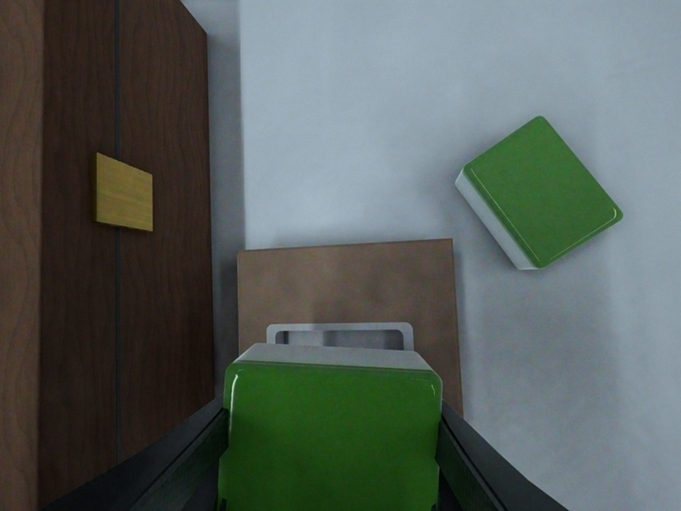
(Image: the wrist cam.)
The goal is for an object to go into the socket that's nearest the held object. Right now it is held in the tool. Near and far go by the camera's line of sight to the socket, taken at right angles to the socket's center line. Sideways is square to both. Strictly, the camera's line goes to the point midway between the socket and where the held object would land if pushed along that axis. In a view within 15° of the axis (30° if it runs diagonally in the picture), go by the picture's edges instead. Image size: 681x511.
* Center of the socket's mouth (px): x=338, y=378
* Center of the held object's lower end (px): x=332, y=406
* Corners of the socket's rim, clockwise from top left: x=275, y=330, x=402, y=329, x=407, y=430, x=277, y=425
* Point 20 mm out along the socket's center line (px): x=327, y=395
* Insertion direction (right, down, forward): [0.18, 0.06, 0.98]
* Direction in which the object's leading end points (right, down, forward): [0.00, 0.04, 1.00]
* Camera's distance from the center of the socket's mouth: 14.6 cm
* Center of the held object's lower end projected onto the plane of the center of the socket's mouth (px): x=349, y=375
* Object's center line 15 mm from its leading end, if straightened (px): x=321, y=427
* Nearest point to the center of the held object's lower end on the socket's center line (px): x=319, y=410

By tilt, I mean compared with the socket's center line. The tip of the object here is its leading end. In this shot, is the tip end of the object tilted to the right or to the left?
It's tilted to the left.

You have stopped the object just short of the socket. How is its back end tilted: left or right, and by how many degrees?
Right, 9°

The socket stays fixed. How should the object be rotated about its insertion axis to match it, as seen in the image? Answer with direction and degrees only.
counterclockwise 5 degrees

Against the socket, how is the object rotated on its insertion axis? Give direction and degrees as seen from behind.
Clockwise 5°

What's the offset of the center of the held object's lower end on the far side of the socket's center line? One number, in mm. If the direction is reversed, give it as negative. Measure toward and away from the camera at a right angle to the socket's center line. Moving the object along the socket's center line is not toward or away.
-4

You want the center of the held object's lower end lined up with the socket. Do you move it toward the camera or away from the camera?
Away
